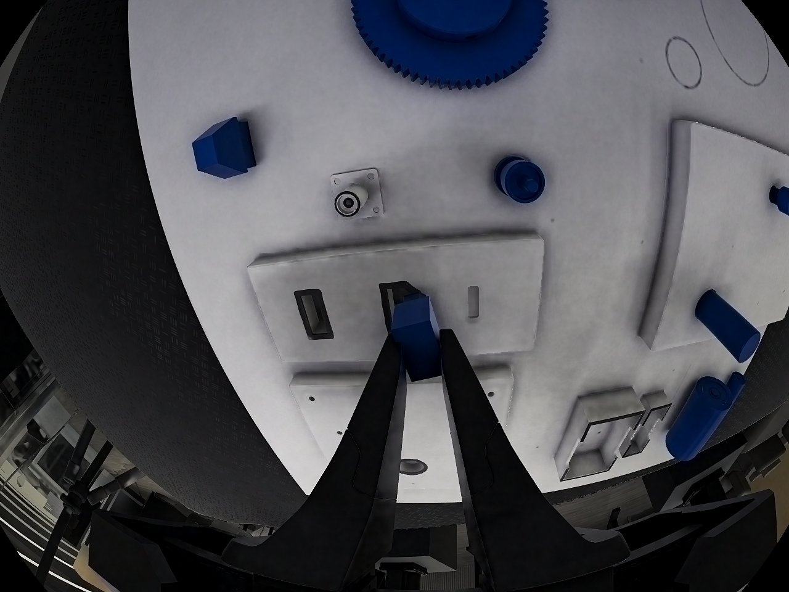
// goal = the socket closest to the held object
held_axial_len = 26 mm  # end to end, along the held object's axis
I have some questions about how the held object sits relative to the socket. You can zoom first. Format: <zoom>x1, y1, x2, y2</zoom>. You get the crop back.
<zoom>330, 260, 470, 400</zoom>
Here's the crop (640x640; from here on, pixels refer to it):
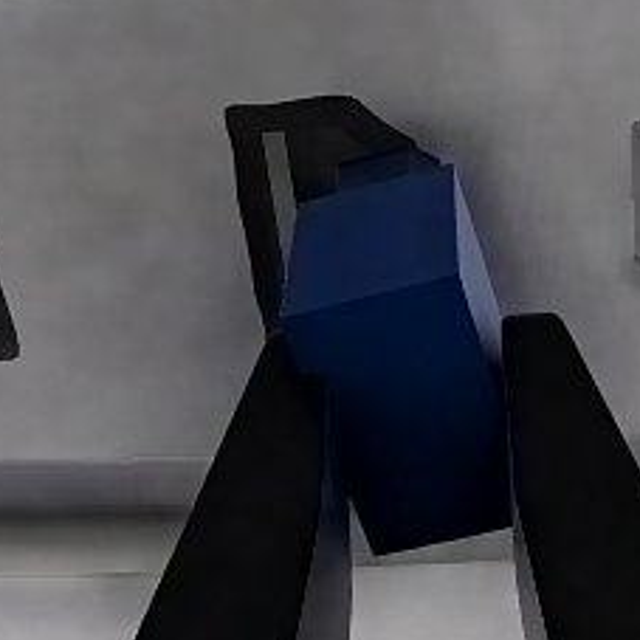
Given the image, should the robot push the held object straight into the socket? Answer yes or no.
No. Swing the held object's rear end 4° away from the camera, pivoting on its leading end. Move the held object 6.9 mm left and 1.0 mm away from the camera. Then slide it straight in.
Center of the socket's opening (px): [333, 224]
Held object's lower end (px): [415, 237]
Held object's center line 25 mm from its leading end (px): [414, 414]
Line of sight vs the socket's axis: 32°
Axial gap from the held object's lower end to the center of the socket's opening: 2.5 mm
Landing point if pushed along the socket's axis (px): [415, 221]
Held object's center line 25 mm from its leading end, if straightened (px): [406, 431]
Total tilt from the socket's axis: 4°
